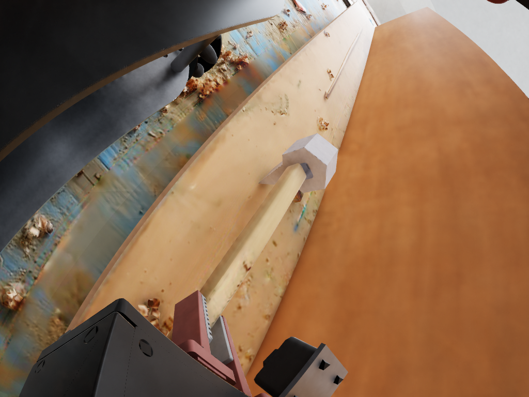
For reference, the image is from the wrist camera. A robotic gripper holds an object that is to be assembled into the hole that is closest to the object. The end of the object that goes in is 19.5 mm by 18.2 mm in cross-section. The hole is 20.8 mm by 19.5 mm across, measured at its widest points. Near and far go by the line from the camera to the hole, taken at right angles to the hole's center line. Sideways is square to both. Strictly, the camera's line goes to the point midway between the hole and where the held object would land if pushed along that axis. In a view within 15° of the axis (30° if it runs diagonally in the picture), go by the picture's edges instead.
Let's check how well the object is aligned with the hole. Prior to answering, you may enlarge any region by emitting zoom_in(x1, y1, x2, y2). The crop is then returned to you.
zoom_in(250, 120, 350, 220)
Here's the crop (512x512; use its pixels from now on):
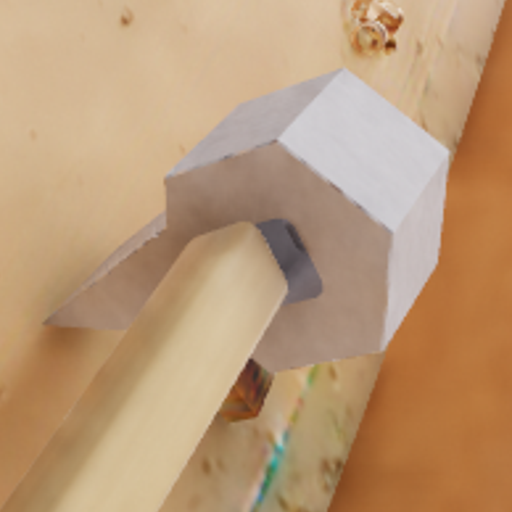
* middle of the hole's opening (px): (273, 264)
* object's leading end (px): (242, 261)
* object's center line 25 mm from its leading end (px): (203, 320)
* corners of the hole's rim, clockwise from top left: (218, 234), (288, 214), (329, 294), (258, 311)
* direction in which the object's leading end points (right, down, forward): [0.41, -0.57, 0.71]
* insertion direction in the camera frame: [0.51, -0.57, 0.65]
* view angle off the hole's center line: 40°
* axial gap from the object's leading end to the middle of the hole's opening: 0.89 cm
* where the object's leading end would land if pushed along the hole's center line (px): (258, 241)
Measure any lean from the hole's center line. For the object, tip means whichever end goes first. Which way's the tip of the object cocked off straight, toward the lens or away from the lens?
Away
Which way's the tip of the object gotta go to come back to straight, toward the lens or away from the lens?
Toward
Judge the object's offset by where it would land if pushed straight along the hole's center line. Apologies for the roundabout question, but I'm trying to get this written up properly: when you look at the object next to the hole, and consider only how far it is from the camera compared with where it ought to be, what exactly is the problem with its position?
It's too close to the camera
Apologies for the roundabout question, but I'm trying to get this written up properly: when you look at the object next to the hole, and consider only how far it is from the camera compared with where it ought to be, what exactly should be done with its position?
Move it farther from the camera
